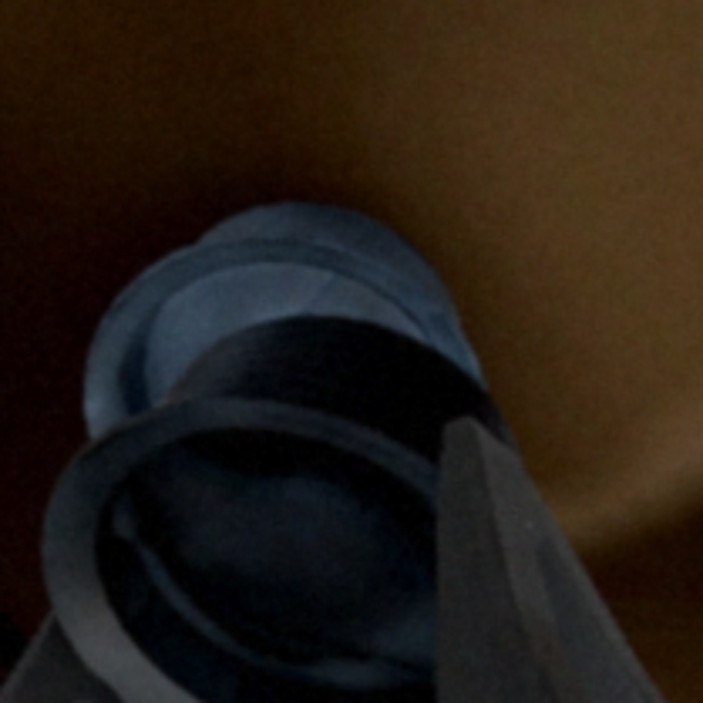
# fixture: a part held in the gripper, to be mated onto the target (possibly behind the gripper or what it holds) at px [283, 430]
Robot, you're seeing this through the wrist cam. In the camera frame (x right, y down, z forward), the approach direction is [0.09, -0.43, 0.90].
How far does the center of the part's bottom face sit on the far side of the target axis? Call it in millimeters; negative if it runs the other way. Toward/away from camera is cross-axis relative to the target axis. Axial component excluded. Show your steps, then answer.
Leading end at [342, 474], target at [283, 430]
Gap along the axis ≈ 5.2 mm
Pushed straight on, it lands at [345, 458]
Its miss has a component of 10.8 px away from the camera
Scale that way ≈ 4.48 px/mm
Offset = 10.8 / 4.48 = 2.4 mm
Answer: 2.4
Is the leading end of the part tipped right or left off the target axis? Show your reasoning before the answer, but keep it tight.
Leading end at [342, 474]
30 mm back along its center line: [293, 596]
If it were straight, that would be at [319, 591]
The difference has a component of 23.0 px left
At about 6.67 px/mm, that's 23.0 / 6.67 = 3.4 mm
Its rear end leans asin(3.4 / 30) = 7° that way, so its leading end points right
Answer: Right
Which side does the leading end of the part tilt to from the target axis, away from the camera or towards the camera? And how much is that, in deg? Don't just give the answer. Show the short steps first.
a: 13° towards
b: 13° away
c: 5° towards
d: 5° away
If it were straight, the part would be seen about 36° from end-on
It's seen about 41° from end-on
Its rear end leans 41 - 36 = 5° away from the camera, so its leading end points towards the camera
Answer: c
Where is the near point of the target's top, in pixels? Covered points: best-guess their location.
[329, 242]
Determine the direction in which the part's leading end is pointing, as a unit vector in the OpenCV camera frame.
[0.22, -0.46, 0.86]
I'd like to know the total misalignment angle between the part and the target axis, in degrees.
8°
